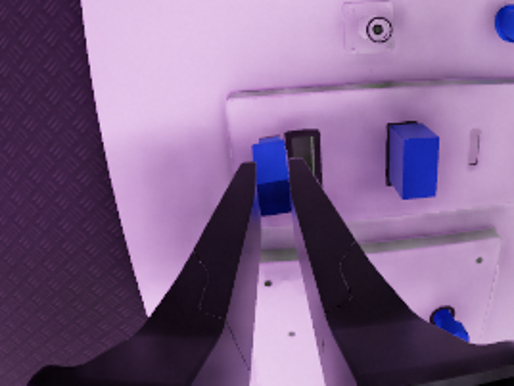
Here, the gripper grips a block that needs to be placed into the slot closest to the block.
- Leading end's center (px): (274, 163)
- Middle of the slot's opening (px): (303, 163)
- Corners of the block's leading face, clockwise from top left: (258, 137), (279, 134), (289, 187), (269, 190)
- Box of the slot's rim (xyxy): [291, 136, 315, 189]
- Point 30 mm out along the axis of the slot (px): (311, 201)
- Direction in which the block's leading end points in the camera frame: [-0.02, -0.35, 0.94]
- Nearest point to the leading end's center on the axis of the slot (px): (306, 176)
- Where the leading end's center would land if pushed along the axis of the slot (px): (274, 151)

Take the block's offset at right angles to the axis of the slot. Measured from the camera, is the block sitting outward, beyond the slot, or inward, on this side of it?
Inward

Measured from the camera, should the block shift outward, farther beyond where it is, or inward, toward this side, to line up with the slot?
Outward

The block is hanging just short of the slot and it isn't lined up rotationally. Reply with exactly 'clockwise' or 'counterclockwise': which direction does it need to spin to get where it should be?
clockwise

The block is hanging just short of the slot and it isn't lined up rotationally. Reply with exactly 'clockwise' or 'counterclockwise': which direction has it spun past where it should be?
counterclockwise
